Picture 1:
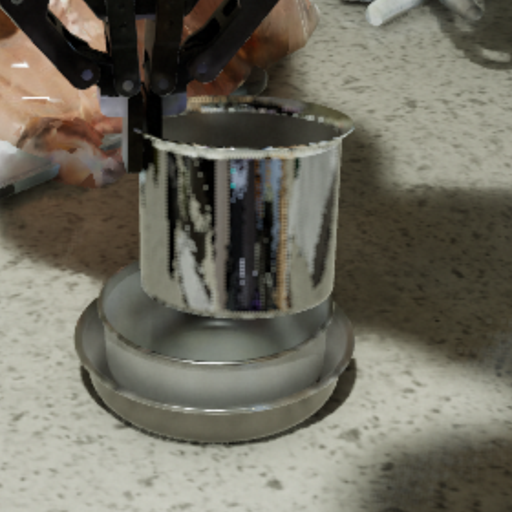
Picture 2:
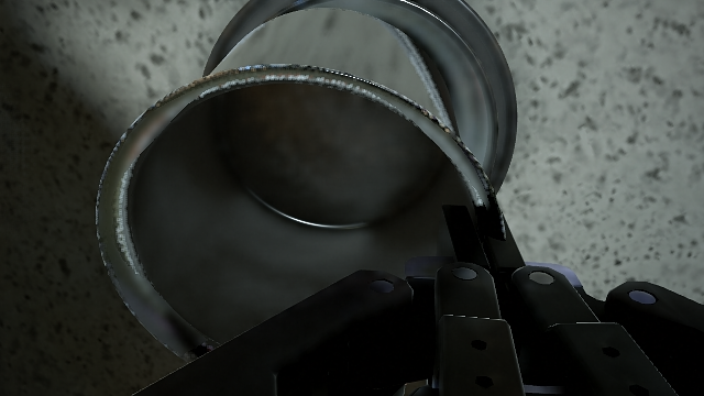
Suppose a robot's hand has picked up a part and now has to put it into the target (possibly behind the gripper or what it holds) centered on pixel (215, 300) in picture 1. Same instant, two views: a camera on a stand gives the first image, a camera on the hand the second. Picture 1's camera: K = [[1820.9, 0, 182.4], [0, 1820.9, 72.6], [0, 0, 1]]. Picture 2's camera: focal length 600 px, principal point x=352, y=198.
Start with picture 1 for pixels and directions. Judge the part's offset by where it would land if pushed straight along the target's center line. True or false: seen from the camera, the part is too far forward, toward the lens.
True

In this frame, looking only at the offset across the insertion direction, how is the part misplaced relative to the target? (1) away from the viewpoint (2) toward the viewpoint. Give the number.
2

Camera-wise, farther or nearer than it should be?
Nearer

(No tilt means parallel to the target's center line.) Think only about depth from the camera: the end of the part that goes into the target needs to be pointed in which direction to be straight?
Away from the camera

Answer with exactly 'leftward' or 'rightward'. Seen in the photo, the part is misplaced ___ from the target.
rightward

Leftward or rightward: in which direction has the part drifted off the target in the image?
Rightward
